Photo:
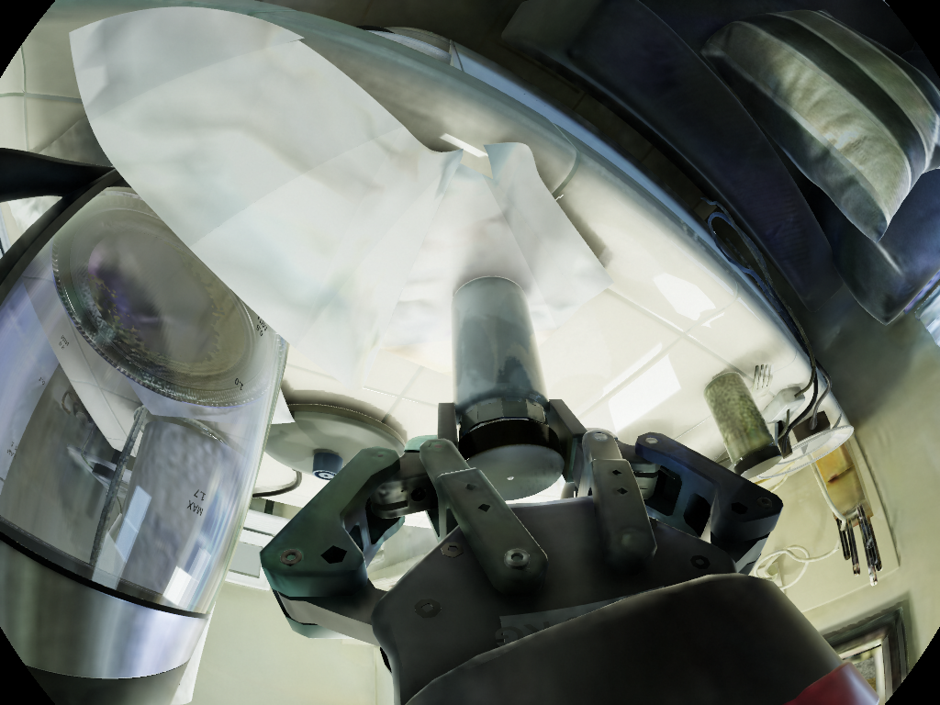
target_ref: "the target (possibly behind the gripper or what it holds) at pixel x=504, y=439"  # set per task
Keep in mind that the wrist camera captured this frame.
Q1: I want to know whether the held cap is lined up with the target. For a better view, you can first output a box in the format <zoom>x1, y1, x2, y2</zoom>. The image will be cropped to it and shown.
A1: <zoom>410, 350, 600, 540</zoom>
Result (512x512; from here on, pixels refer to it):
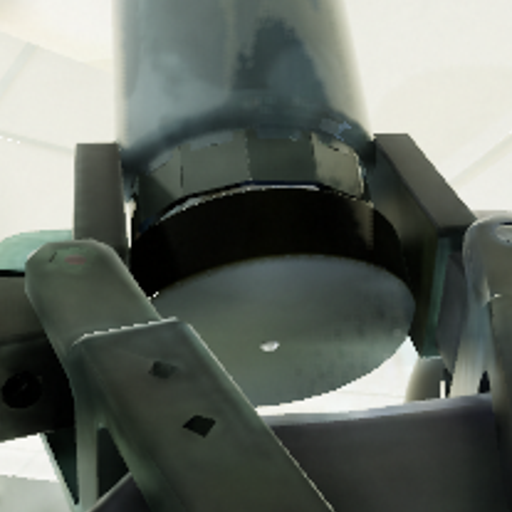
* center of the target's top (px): [254, 241]
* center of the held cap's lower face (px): [259, 275]
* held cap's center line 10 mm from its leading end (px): [267, 331]
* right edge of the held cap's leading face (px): [401, 253]
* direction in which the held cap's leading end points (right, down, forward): [-0.06, -0.65, 0.75]
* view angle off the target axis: 63.4°
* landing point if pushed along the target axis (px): [255, 241]
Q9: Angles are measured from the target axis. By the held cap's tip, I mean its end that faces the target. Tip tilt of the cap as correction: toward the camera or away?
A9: As correction, the tip should be tilted 8.5° toward the camera.
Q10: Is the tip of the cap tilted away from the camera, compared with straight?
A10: Yes
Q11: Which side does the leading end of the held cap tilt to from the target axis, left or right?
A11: left
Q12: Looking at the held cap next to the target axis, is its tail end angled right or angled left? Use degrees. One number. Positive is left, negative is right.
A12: -2.0
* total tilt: 8.7°
